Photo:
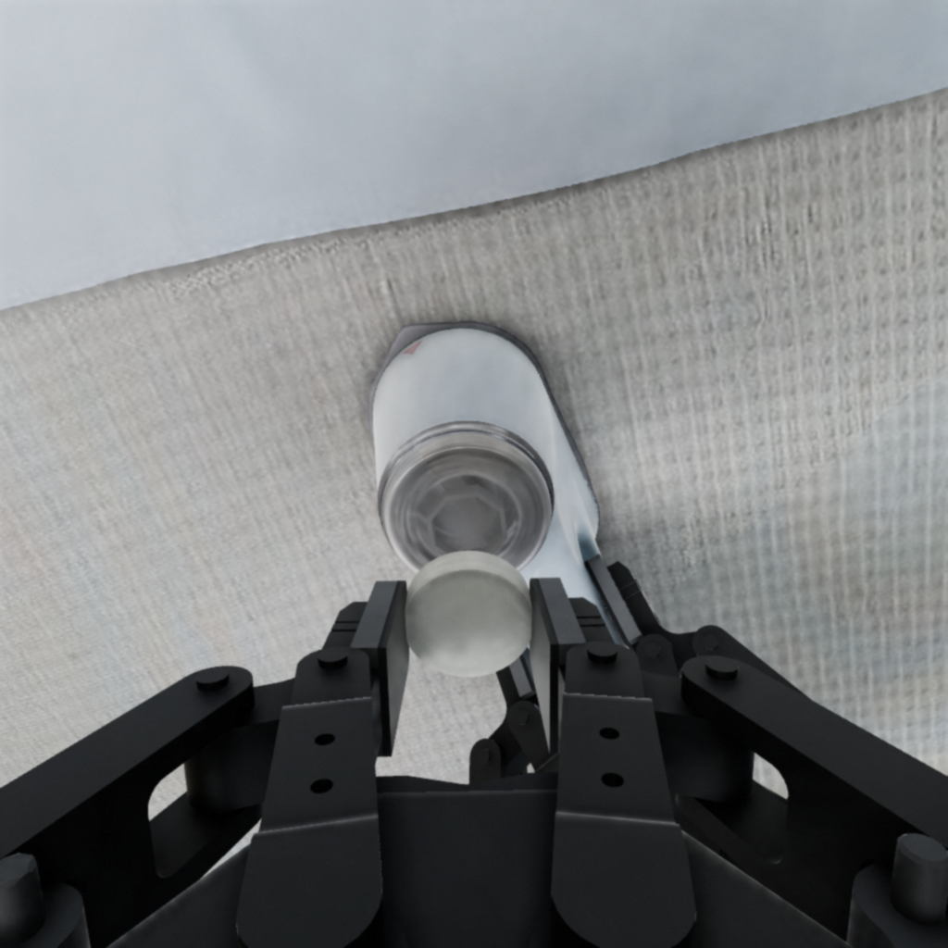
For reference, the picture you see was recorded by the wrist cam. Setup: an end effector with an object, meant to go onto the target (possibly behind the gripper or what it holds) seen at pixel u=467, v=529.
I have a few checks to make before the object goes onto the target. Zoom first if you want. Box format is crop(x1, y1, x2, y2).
crop(340, 420, 650, 730)
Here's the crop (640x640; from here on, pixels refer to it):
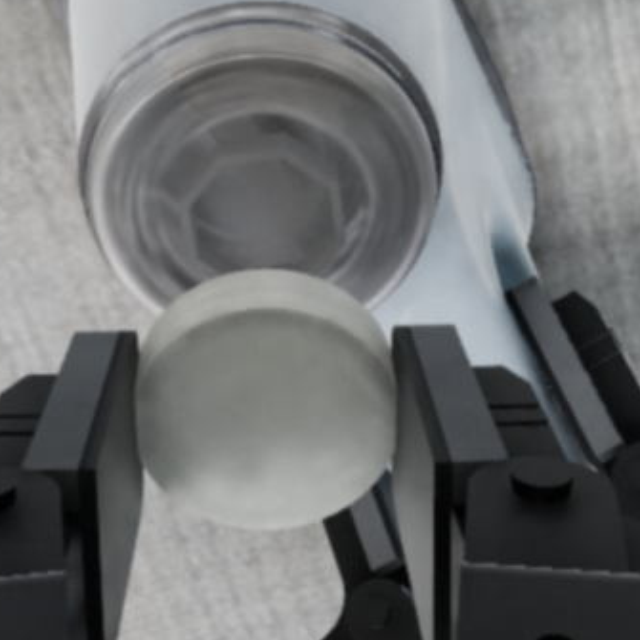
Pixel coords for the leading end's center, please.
(265, 381)
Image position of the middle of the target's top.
(262, 224)
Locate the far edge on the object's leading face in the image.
(268, 486)
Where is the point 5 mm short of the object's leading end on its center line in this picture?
(266, 407)
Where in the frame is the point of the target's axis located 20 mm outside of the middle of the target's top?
(265, 298)
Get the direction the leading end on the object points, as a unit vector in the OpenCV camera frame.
[-0.02, -0.40, 0.92]
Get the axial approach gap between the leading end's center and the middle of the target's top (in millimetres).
41.1
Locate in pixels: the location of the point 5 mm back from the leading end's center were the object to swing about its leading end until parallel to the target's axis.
(266, 407)
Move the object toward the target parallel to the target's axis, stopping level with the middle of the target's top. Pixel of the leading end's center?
(260, 214)
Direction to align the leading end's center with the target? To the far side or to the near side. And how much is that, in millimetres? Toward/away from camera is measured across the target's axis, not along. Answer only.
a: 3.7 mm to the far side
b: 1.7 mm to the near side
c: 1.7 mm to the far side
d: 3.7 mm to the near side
c
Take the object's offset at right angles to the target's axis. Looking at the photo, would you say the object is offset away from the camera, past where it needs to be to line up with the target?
No
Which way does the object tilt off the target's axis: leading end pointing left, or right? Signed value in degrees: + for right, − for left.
0
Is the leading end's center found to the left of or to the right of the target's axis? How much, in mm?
0.3 mm left
